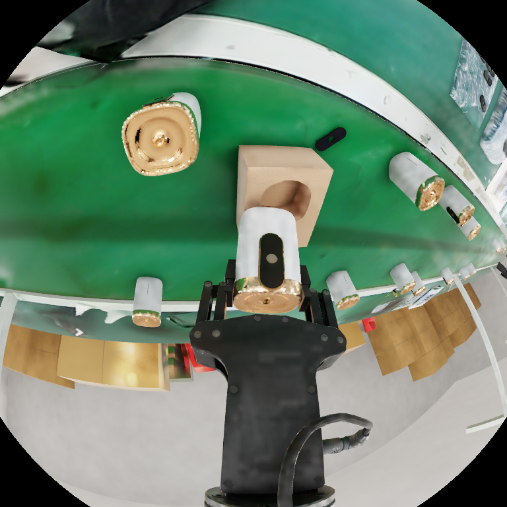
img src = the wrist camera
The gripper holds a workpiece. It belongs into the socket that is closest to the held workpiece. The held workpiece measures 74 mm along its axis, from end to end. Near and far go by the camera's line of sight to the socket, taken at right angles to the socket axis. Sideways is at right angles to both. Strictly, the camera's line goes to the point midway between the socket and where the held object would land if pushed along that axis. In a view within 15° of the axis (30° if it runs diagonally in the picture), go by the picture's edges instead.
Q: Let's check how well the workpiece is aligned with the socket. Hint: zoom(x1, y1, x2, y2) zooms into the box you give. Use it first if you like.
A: zoom(170, 150, 390, 370)
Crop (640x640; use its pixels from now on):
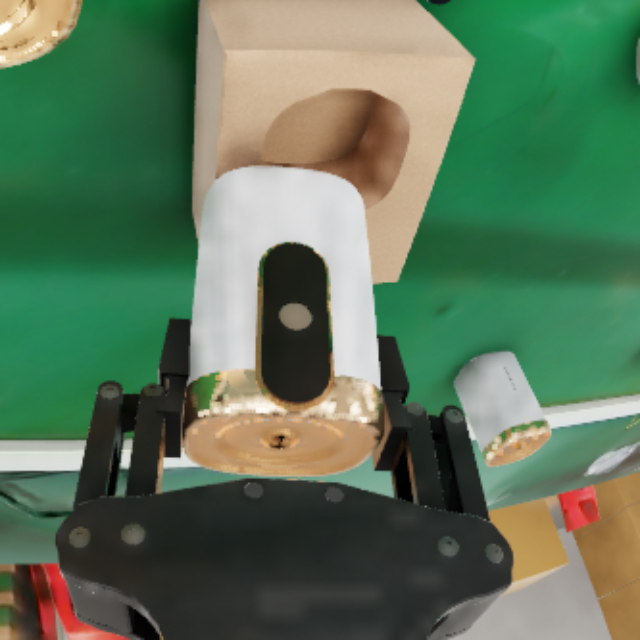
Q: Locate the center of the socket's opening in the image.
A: (335, 160)
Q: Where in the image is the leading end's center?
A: (281, 219)
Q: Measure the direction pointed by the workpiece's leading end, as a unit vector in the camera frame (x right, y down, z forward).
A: [0.04, -0.84, 0.54]
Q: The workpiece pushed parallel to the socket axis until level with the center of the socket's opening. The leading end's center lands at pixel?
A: (267, 180)
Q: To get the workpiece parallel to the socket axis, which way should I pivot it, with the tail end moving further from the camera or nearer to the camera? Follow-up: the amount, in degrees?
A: Nearer, 2°
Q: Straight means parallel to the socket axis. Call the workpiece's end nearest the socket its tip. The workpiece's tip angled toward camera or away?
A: toward
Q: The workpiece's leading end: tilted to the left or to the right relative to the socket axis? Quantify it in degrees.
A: Right, 14°
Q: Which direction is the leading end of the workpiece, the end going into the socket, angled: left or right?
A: right
